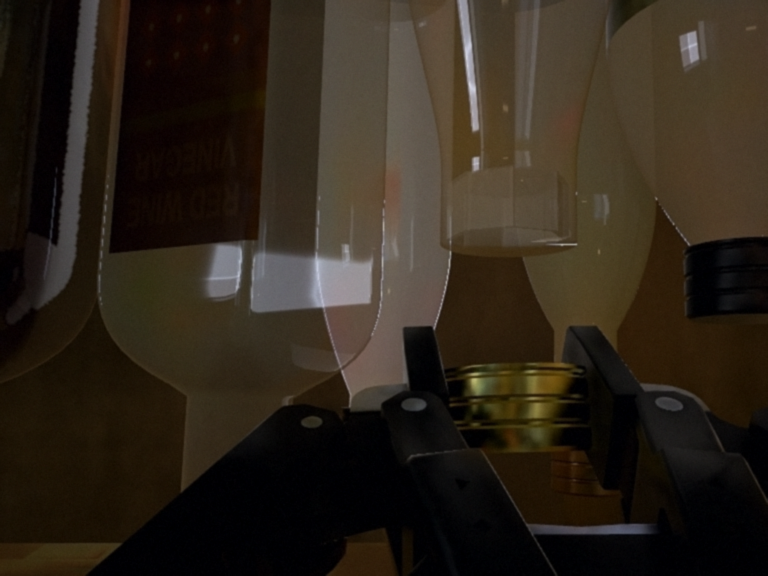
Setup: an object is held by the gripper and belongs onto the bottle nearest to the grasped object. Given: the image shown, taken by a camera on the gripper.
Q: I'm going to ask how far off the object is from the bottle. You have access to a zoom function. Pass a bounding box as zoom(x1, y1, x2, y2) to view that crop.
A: zoom(320, 100, 700, 480)
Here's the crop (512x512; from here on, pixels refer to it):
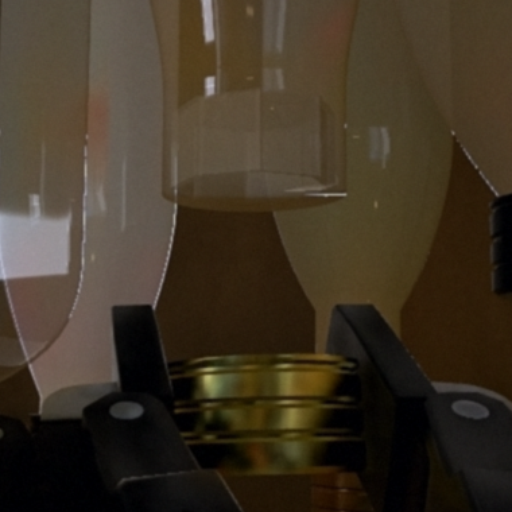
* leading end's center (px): (253, 364)
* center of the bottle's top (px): (252, 194)
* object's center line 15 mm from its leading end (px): (258, 456)
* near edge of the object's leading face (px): (252, 353)
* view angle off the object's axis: 84 degrees
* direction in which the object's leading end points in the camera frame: [-0.02, -0.98, 0.22]
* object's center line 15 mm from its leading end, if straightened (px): (252, 456)
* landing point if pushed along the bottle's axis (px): (253, 189)

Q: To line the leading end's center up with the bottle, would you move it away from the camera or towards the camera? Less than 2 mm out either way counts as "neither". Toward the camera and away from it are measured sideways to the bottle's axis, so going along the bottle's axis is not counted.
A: away

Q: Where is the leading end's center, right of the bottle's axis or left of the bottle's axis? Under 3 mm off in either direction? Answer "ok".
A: ok

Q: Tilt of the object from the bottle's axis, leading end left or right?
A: left

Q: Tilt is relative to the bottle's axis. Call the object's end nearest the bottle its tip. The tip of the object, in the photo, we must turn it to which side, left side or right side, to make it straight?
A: right

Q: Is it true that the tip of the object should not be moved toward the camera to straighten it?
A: No
